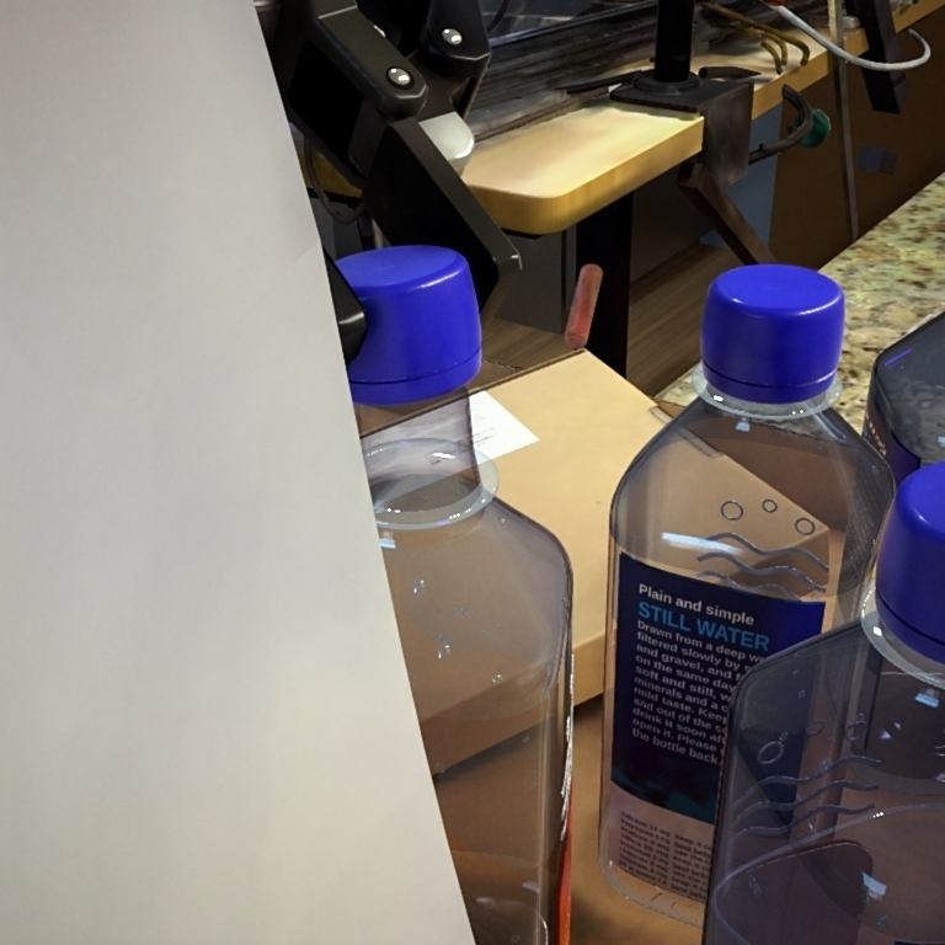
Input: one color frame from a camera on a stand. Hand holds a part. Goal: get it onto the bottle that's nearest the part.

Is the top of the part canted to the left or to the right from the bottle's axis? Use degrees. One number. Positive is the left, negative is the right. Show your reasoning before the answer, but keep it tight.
Lower end at (405,376)
20 mm back along its center line: (389,274)
If it were straight, that would be at (398,277)
The difference has a component of 9.0 px to the left
At about 5.52 px/mm, that's 9.0 / 5.52 = 1.6 mm
Its top leans asin(1.6 / 20) = 5° that way, so its lower end points to the right
So: 5
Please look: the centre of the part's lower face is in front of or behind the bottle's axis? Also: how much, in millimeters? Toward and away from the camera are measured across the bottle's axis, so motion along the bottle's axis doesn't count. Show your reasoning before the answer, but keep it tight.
Lower end at (405,376), bottle at (410,398)
Gap along the axis ≈ 4.7 mm
Pushed straight on, it lands at (407,398)
Its miss has a component of 0.5 px toward the viewer
Scale that way ≈ 2.4 px/mm
Offset = 0.5 / 2.4 = 0.2 mm
So: in front, 0.2 mm
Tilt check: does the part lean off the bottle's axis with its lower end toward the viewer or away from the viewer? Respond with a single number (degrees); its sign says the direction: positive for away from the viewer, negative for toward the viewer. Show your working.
If it were straight, the part would be seen about 64° from end-on
It's seen about 70° from end-on
Its top leans 70 - 64 = 6° away from the viewer, so its lower end points toward the viewer
So: -6
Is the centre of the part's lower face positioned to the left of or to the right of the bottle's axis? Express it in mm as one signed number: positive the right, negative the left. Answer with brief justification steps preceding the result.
Lower end at (405,376), bottle at (410,398)
Gap along the axis ≈ 4.7 mm
Pushed straight on, it lands at (407,398)
Its miss has a component of 3.1 px to the left
Scale that way ≈ 5.22 px/mm
Offset = 3.1 / 5.22 = 0.6 mm
So: -0.6
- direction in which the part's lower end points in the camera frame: [0.12, 0.90, 0.43]
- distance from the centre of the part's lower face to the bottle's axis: 0.6 mm
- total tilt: 8°
